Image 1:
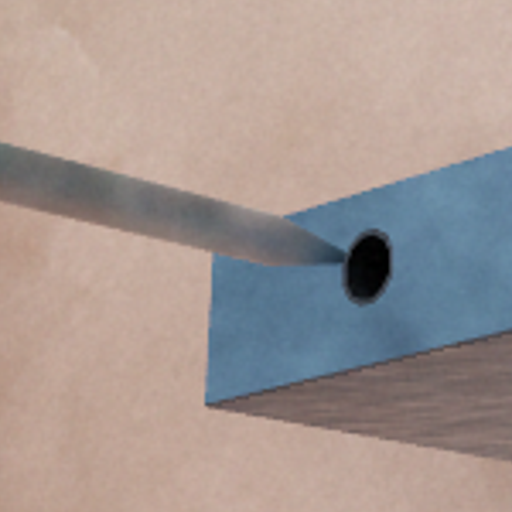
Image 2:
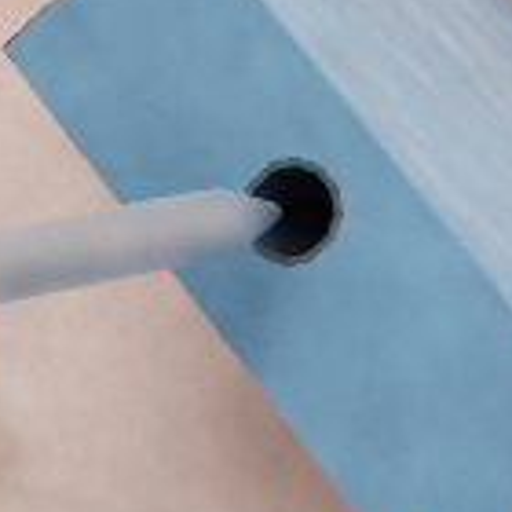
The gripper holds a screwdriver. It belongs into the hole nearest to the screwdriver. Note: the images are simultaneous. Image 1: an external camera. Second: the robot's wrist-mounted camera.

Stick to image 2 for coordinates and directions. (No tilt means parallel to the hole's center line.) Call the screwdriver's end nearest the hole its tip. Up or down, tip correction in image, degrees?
Down 7.3°
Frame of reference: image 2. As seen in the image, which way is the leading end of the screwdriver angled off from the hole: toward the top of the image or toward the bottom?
top
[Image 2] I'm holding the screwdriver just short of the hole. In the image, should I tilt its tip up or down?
Down
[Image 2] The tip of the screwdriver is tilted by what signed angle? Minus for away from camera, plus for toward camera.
-2.2°
